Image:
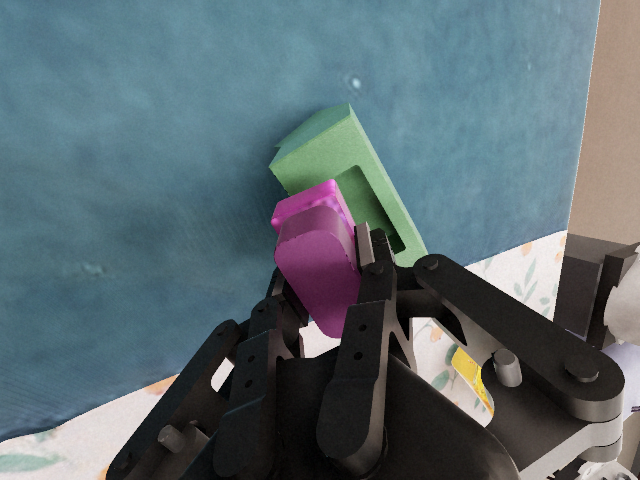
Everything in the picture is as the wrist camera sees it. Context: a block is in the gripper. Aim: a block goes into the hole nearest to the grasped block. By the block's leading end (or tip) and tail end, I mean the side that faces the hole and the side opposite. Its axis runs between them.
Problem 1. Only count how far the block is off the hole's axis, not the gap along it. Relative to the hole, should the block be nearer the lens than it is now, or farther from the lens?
Farther
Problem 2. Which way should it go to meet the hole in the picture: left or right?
Right
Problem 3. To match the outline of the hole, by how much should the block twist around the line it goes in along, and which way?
Anticlockwise, 7°.
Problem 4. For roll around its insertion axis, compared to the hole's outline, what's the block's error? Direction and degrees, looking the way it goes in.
Clockwise 7°
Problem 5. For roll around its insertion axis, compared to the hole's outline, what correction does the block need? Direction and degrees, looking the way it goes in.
Counterclockwise 7°
